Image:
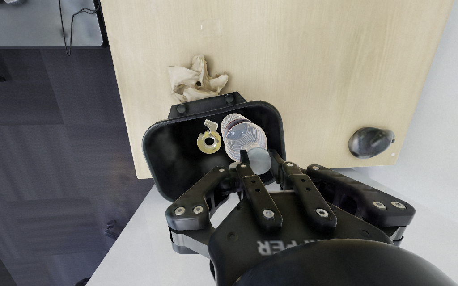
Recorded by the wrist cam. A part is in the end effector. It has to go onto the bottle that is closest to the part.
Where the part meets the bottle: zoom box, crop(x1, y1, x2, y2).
crop(210, 90, 310, 190)
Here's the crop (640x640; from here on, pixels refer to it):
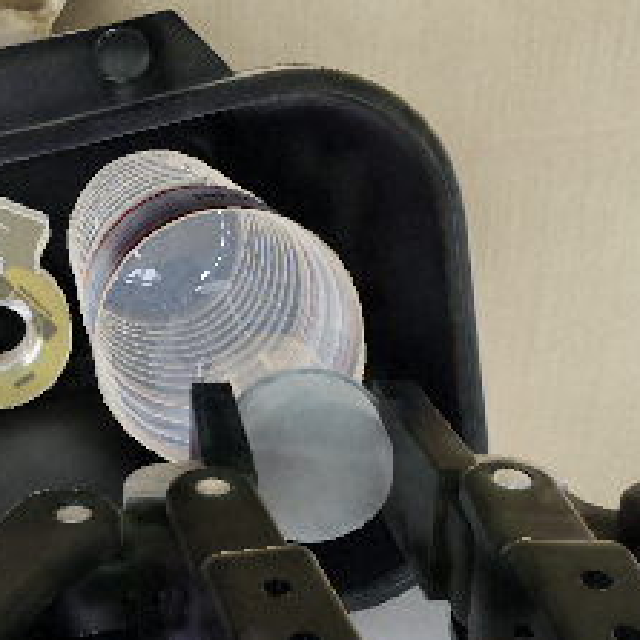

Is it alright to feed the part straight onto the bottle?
Not yet. Swing the part's tail end 6° right and 4° up in the image, pivoting on its leading end. Then push it straight on.

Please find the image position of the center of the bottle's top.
(281, 419)

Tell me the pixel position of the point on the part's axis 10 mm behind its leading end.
(312, 468)

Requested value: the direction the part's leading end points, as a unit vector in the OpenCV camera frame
[0.00, -0.36, 0.93]

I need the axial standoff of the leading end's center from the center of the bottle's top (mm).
12 mm

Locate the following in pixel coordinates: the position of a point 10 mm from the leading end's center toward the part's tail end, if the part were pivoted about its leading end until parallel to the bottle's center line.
(318, 464)

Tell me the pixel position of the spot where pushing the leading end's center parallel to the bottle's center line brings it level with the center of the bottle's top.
(284, 416)
